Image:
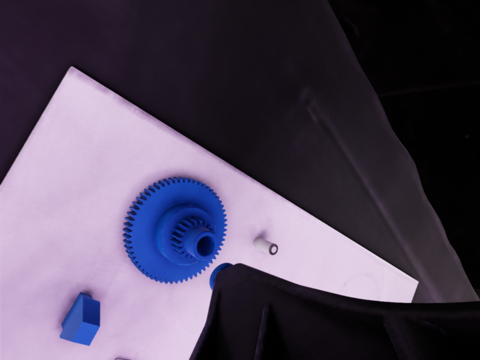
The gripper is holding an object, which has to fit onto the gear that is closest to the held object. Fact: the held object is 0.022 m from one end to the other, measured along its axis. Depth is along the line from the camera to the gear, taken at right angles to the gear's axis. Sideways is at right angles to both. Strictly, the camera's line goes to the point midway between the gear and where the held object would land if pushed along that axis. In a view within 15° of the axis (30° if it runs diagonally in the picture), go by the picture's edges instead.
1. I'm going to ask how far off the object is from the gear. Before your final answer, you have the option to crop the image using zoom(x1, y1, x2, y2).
zoom(160, 210, 260, 310)
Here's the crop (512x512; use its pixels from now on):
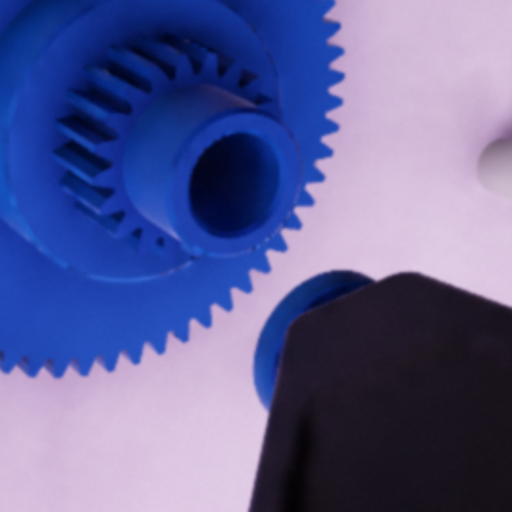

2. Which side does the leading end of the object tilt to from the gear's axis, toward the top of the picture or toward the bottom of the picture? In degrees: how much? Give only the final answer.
1 degree up

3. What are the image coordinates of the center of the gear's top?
(237, 183)

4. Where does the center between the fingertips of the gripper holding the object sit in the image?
(400, 347)

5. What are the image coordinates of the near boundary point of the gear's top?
(181, 147)

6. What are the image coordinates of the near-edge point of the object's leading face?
(266, 313)

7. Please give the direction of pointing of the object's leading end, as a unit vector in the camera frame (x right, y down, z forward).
[-0.54, -0.14, 0.83]

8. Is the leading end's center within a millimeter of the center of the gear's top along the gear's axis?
No

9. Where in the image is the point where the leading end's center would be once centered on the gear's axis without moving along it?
(363, 256)

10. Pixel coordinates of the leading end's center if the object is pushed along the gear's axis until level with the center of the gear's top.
(201, 264)

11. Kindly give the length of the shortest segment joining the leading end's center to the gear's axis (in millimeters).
8.6
